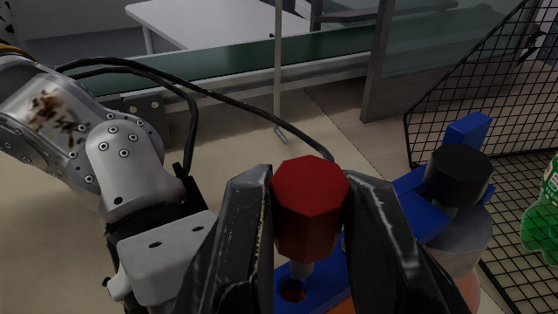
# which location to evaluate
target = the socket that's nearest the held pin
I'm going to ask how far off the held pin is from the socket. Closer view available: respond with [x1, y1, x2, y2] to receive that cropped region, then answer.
[210, 164, 360, 314]
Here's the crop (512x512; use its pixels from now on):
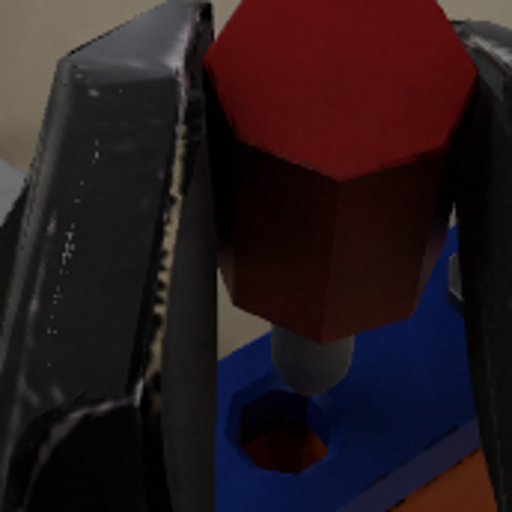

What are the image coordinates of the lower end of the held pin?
(308, 375)

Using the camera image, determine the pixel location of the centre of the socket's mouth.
(284, 424)

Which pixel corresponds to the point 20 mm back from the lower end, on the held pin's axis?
(322, 249)

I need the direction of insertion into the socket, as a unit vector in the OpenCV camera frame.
[-0.02, 0.78, 0.62]

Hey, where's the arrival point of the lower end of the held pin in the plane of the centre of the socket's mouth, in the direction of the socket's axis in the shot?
(305, 406)

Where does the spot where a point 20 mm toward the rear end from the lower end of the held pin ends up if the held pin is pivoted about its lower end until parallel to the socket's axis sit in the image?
(321, 222)

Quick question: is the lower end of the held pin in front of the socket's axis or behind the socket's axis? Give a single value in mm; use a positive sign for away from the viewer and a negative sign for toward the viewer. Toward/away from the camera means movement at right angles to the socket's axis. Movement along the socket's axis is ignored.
2.0

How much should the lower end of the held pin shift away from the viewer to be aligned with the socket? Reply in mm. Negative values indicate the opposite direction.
-2.0

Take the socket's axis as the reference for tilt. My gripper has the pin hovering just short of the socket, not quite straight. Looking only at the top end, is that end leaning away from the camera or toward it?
Toward the camera.

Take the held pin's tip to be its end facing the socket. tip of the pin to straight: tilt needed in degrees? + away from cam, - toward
-7°

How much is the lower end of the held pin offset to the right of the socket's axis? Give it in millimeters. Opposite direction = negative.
1.8

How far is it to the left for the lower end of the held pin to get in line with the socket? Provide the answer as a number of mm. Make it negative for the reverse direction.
1.8

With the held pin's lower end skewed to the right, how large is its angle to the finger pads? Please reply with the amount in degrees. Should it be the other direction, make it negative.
0
